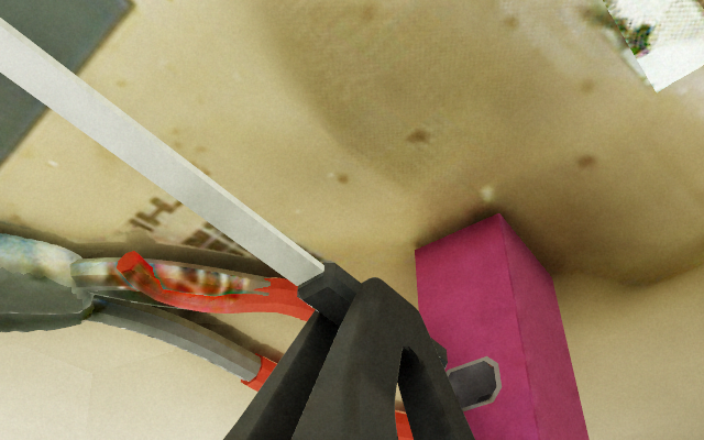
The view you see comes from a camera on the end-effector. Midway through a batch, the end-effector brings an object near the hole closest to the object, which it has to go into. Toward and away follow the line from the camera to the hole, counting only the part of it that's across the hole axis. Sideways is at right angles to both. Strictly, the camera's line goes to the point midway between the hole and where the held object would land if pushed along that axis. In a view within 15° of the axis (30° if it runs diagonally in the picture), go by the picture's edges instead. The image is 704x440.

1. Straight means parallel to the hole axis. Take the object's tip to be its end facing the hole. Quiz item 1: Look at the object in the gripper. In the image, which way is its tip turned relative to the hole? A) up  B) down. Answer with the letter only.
A
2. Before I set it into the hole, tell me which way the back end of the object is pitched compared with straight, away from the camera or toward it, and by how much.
Away from the camera by 4°
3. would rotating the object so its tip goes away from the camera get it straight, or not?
yes
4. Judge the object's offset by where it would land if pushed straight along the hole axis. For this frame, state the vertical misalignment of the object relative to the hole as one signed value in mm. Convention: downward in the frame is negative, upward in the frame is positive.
-2.1 mm
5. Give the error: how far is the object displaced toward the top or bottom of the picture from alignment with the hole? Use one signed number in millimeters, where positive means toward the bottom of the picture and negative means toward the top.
+2.1 mm
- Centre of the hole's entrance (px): (469, 385)
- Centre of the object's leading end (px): (433, 366)
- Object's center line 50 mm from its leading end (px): (263, 241)
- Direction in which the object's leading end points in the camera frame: [0.65, 0.54, 0.54]
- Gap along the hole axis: 13.3 mm
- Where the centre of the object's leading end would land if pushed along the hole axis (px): (464, 393)
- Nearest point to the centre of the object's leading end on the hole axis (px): (438, 358)
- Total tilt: 5 degrees
